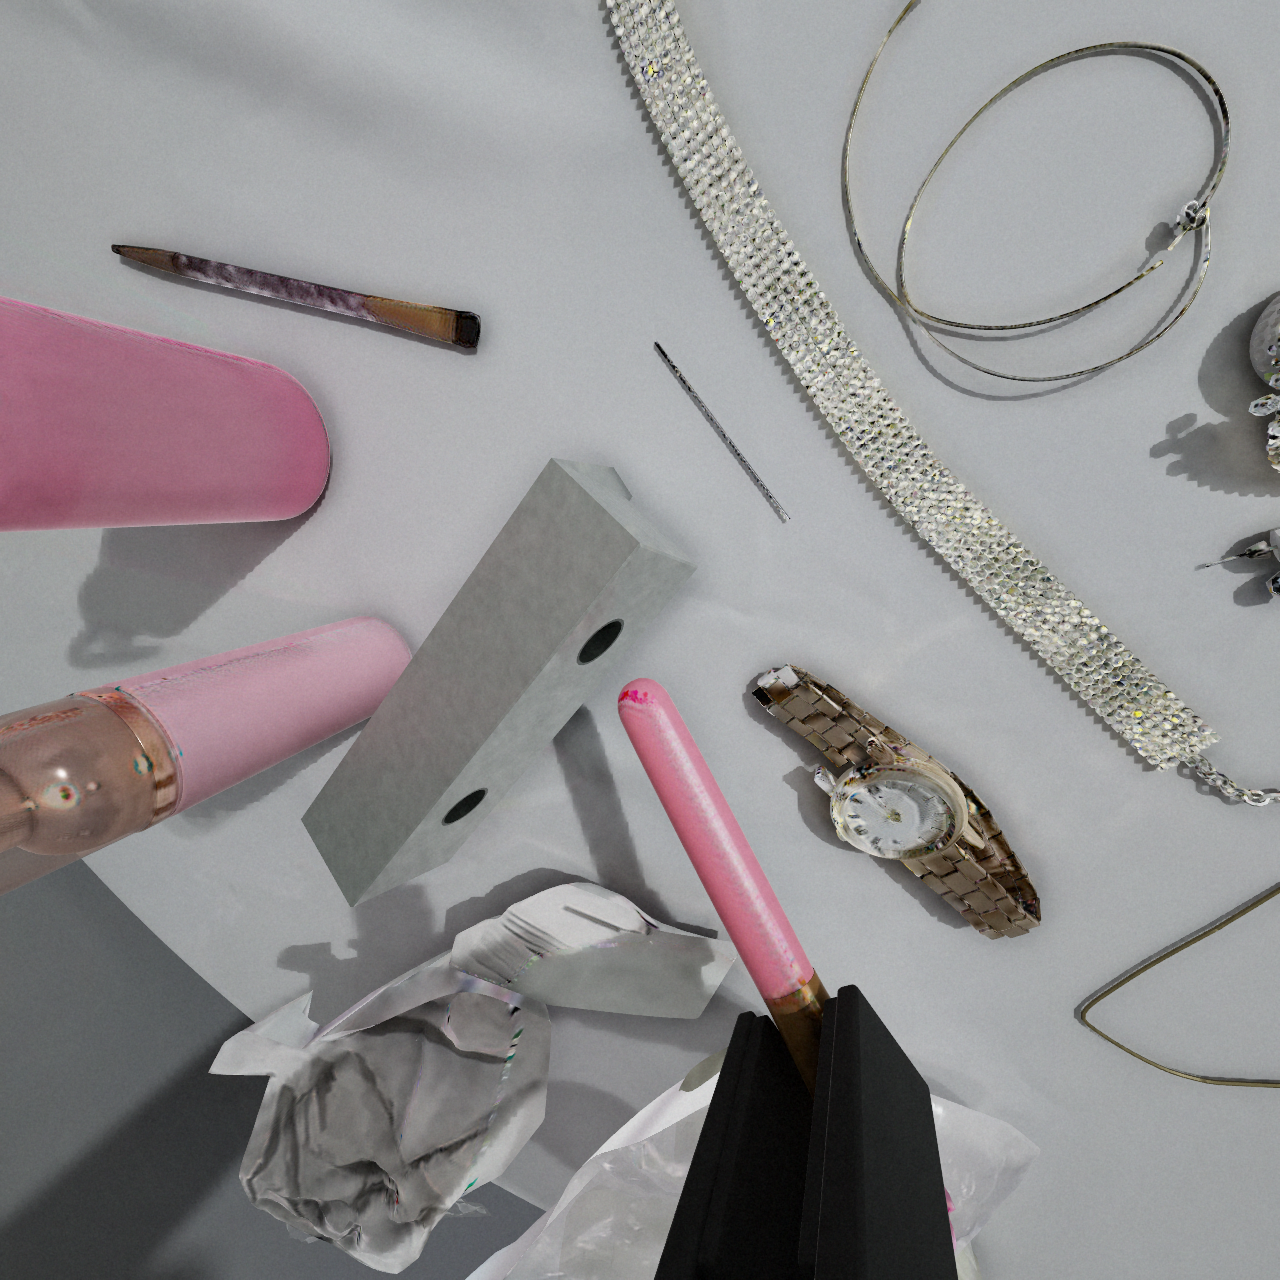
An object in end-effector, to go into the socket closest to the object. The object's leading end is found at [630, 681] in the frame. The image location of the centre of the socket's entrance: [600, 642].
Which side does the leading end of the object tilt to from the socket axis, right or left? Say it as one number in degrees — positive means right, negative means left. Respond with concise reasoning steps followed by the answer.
Leading end at [630, 681]
50 mm back along its center line: [739, 885]
If it were straight, that would be at [788, 854]
The difference has a component of 58.5 px left
At about 4.82 px/mm, that's 58.5 / 4.82 = 12.1 mm
Its rear end leans asin(12.1 / 50) = 14° that way, so its leading end points right
So: 14

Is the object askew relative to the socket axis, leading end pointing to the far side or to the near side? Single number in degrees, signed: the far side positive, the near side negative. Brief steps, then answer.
If it were straight, the object would be seen about 74° from end-on
It's seen about 80° from end-on
Its rear end leans 80 - 74 = 6° to the far side, so its leading end points to the near side
So: -6

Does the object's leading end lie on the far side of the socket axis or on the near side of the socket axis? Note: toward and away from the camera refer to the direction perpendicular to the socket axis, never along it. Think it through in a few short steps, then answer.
Leading end at [630, 681], socket at [600, 642]
Gap along the axis ≈ 13.1 mm
Pushed straight in, it lands at [596, 642]
Its miss has a component of 2.6 px to the near side
Scale that way ≈ 1.52 px/mm
Offset = 2.6 / 1.52 = 1.7 mm
So: Near side
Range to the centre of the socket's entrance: 13.4 cm
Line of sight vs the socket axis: 68°
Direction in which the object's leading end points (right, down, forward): [-0.47, -0.85, 0.24]
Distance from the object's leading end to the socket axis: 2.0 mm
